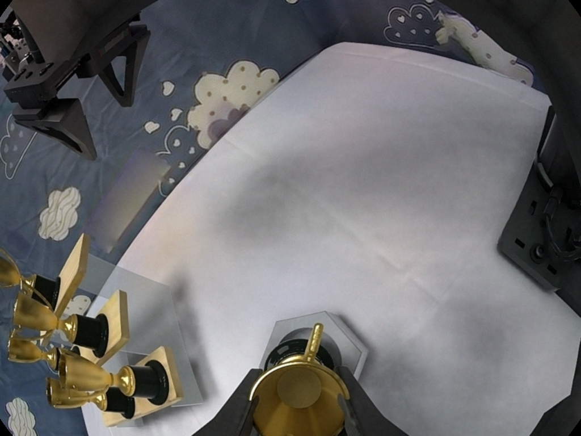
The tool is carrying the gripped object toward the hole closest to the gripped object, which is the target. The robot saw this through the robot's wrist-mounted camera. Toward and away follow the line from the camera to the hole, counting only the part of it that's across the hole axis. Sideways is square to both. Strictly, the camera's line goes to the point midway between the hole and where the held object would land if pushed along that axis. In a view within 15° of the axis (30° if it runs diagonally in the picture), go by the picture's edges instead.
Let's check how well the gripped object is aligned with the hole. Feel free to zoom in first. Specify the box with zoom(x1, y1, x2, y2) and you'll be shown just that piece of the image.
zoom(150, 96, 490, 436)
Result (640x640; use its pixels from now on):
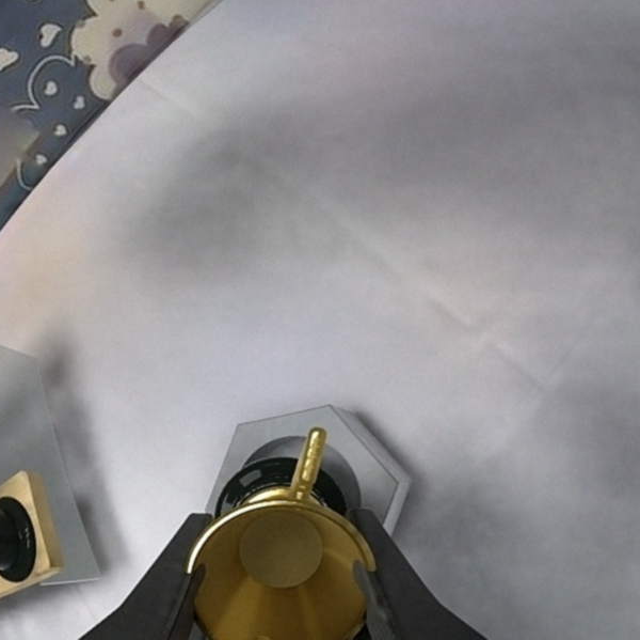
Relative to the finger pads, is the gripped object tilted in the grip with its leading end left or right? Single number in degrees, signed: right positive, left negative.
1
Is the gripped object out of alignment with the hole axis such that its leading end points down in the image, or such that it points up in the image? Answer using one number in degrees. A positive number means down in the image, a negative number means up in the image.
-6
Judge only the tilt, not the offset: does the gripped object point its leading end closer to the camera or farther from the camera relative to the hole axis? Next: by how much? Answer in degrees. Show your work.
Leading end at (281,519)
50 mm back along its center line: (281,542)
If it were straight, that would be at (202,534)
The difference has a component of 66.7 px closer to the camera
At about 3.31 px/mm, that's 66.7 / 3.31 = 20.2 mm
Its back end leans asin(20.2 / 50) = 24° that way, so its leading end points farther from the camera
So: farther, 24°
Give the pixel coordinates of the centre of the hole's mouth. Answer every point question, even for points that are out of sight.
(293,501)
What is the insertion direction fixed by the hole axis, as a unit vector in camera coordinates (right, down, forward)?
[0.45, 0.45, 0.77]
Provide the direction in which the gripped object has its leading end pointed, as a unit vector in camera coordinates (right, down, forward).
[0.04, 0.49, 0.87]
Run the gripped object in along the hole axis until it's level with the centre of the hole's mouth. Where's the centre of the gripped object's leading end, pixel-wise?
(293,516)
